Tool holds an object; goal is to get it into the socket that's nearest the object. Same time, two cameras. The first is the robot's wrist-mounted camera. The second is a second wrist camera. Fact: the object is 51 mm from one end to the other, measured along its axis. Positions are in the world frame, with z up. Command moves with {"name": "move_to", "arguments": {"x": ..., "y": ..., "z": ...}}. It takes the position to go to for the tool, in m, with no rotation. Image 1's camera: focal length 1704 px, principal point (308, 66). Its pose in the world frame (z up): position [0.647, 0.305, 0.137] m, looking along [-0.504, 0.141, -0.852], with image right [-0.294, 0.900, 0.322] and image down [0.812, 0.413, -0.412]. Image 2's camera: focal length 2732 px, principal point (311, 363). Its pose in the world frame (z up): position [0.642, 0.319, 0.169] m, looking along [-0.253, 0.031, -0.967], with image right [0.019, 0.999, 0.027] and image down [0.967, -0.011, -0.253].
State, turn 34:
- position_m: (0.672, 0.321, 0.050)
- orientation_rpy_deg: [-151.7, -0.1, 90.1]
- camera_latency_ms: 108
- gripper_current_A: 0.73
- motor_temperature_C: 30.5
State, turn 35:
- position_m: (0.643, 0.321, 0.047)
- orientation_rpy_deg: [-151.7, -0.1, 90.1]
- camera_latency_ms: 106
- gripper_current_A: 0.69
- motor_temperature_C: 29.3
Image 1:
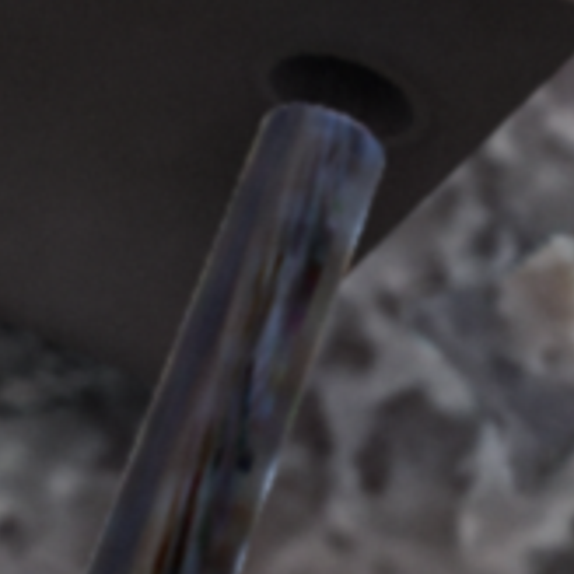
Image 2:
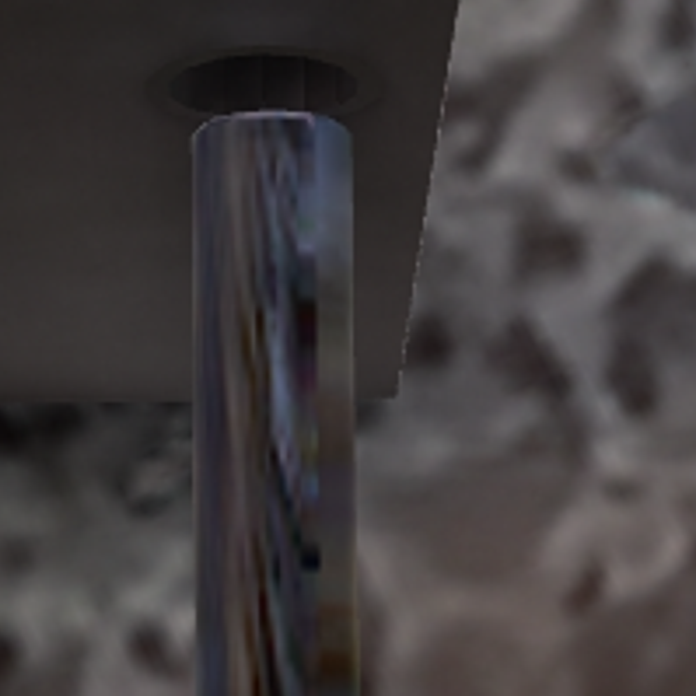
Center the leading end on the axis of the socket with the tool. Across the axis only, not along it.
{"name": "move_to", "arguments": {"x": 0.643, "y": 0.321, "z": 0.049}}
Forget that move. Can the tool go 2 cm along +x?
{"name": "move_to", "arguments": {"x": 0.663, "y": 0.321, "z": 0.047}}
